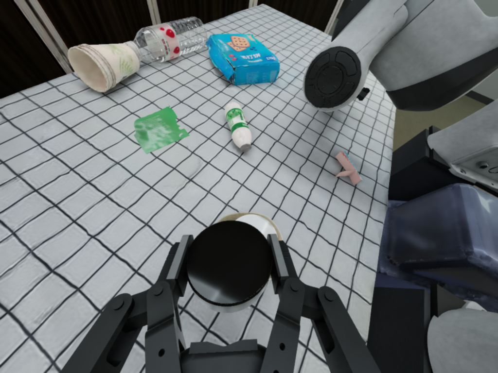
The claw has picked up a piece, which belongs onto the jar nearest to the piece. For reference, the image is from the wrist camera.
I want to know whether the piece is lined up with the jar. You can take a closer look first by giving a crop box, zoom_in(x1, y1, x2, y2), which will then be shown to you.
zoom_in(100, 123, 350, 373)
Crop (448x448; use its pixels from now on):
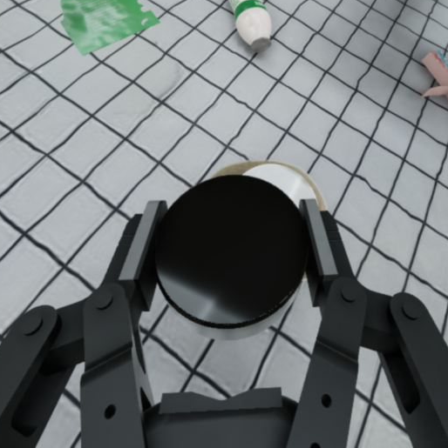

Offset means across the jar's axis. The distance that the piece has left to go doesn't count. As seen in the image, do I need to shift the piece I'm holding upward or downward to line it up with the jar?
upward

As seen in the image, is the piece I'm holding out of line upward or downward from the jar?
downward

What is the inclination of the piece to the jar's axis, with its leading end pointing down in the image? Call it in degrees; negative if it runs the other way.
+19

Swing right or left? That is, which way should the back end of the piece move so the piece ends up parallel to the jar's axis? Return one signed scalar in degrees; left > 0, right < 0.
-6
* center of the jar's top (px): (274, 208)
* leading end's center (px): (233, 254)
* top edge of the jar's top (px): (273, 163)
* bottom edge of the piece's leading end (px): (228, 340)
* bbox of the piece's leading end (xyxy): [160, 194, 303, 339]
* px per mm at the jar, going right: 1.8
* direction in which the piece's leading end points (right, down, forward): [-0.05, 0.74, 0.67]
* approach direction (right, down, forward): [-0.17, 0.48, 0.86]
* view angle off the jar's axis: 16°
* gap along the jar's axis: 19.7 mm
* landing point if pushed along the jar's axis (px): (230, 257)
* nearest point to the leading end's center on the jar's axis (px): (281, 200)
